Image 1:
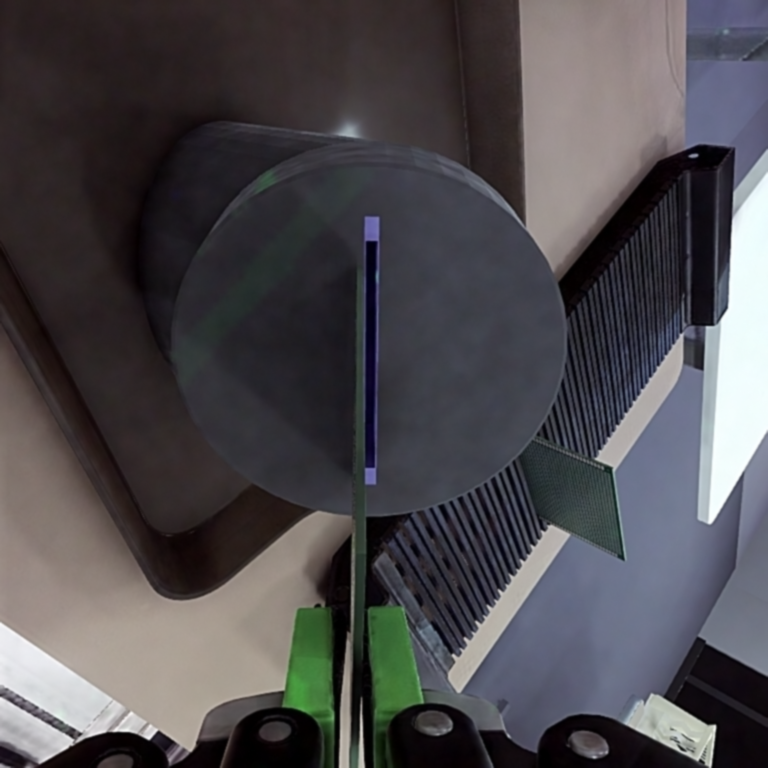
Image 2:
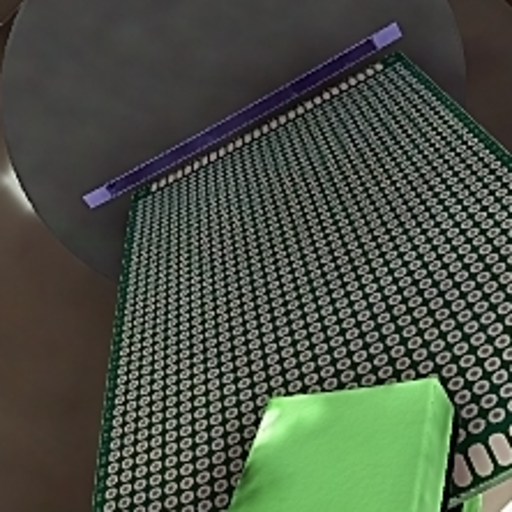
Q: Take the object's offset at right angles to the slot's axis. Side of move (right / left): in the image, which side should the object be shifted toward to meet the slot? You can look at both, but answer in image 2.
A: Left

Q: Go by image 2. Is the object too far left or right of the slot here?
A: right

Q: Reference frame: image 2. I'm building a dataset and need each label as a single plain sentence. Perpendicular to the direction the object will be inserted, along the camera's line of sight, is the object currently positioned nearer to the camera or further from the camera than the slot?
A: It is positioned further from the camera.

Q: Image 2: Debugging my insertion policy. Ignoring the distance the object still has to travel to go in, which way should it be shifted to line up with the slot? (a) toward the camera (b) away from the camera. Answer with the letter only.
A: a
